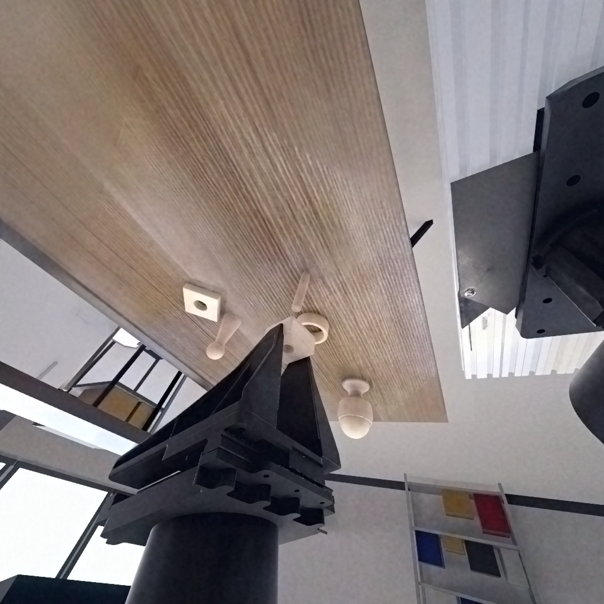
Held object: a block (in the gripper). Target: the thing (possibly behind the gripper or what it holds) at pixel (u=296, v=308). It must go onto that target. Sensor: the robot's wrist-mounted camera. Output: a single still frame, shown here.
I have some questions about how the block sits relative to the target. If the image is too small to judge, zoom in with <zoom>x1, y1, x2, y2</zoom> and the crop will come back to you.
<zoom>240, 280, 340, 380</zoom>
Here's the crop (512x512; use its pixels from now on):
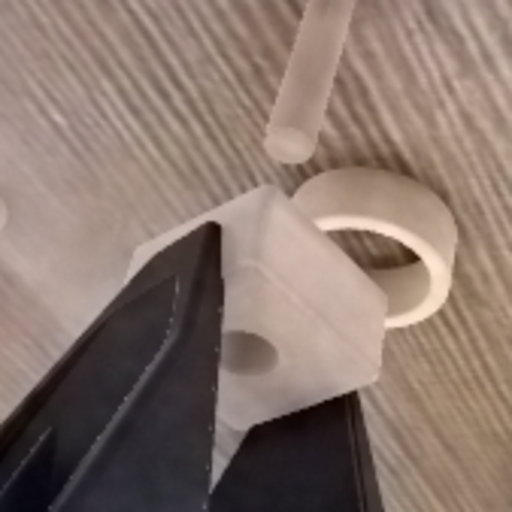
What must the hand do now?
Swing the block's rear end 3 degrees left and 3 degrees away from the camera, pivoting on its leading end. Move the block 1.7 mm left and 2.3 mm towards the camera. Then slide it straight on.
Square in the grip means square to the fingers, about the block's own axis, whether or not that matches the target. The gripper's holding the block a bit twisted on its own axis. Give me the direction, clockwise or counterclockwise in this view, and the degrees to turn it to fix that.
Clockwise, 2°
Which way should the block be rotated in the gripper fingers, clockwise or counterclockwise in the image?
Clockwise
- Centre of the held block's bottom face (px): x=262, y=274
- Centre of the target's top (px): x=288, y=147
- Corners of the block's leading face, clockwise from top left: x=131, y=248, x=271, y=179, x=394, y=299, x=255, y=355
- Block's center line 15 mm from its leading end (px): x=245, y=351
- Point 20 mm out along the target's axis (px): x=261, y=236
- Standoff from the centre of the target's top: 25.2 mm
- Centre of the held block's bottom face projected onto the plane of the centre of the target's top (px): x=295, y=159
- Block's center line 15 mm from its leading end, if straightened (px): x=240, y=353
